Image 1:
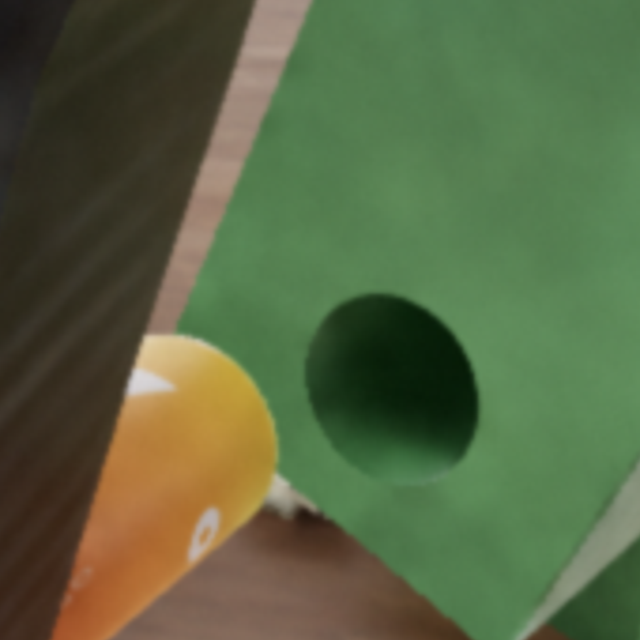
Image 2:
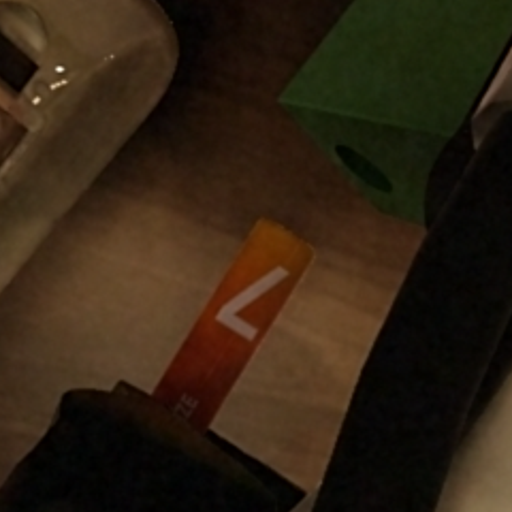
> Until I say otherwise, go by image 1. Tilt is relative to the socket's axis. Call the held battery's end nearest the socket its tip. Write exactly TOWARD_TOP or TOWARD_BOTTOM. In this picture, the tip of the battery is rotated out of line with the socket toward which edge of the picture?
TOWARD_TOP
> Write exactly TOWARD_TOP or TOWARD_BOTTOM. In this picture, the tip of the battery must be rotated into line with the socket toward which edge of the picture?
TOWARD_BOTTOM
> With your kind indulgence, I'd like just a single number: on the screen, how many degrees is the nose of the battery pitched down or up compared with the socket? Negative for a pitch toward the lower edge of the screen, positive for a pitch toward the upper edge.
+6.2°
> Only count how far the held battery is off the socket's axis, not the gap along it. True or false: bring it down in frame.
True
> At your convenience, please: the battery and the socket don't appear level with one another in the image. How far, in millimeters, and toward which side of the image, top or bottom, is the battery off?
Toward the top, 3 mm
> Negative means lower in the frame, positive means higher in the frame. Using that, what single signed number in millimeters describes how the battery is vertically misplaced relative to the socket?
+3 mm
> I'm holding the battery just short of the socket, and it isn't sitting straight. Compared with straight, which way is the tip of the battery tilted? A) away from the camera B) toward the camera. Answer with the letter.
A
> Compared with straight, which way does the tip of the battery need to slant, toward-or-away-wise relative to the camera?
Toward the camera
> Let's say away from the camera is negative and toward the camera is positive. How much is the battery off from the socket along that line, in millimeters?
-2 mm
